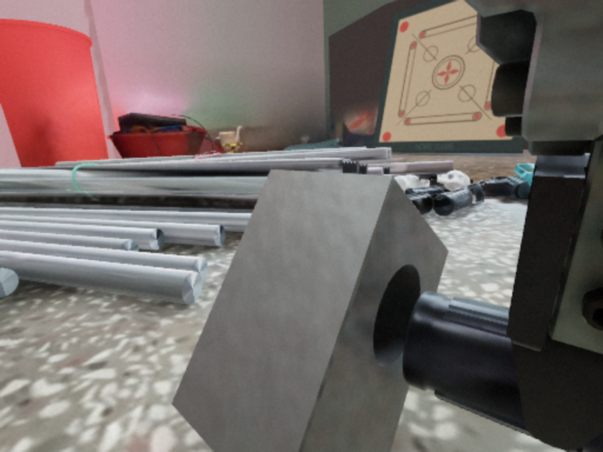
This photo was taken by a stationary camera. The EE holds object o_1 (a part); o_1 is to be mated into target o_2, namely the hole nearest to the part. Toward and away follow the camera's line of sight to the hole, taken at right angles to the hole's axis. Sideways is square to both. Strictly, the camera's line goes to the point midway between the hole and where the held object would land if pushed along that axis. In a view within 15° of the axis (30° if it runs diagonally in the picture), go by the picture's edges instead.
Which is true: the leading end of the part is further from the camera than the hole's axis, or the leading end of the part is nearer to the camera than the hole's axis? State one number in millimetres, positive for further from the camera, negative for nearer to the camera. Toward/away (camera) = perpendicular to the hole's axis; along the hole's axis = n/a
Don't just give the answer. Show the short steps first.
Leading end at (418, 336), hole at (399, 314)
Gap along the axis ≈ 3.3 mm
Pushed straight in, it lands at (408, 332)
Its miss has a component of 13.6 px further from the camera
Scale that way ≈ 1.25 px/mm
Offset = 13.6 / 1.25 = 10.9 mm
Final answer: 10.9

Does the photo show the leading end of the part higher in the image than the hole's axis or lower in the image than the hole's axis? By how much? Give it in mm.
lower, 3.8 mm

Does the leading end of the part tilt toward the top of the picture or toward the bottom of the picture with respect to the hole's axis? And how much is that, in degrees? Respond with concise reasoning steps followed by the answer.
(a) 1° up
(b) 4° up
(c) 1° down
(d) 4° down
Leading end at (418, 336)
20 mm back along its center line: (497, 361)
If it were straight, that would be at (496, 366)
The difference has a component of 5.5 px toward the top of the picture
At about 4.0 px/mm, that's 5.5 / 4.0 = 1.4 mm
Its back end leans asin(1.4 / 20) = 4° that way, so its leading end points toward the bottom of the picture
Final answer: d

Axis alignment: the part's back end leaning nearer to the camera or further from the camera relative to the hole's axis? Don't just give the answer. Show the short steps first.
If it were straight, the part would be seen about 73° from end-on
It's seen about 76° from end-on
Its back end leans 76 - 73 = 3° further from the camera, so its leading end points nearer to the camera
Final answer: further

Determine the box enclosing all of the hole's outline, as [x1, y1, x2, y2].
[373, 264, 420, 366]

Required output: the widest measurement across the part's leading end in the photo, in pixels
96 px

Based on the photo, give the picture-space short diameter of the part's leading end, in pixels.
24 px

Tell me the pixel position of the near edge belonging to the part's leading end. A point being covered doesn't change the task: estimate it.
(406, 332)

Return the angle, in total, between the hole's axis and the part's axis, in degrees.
5°

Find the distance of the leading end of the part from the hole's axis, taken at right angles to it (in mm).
11.4 mm
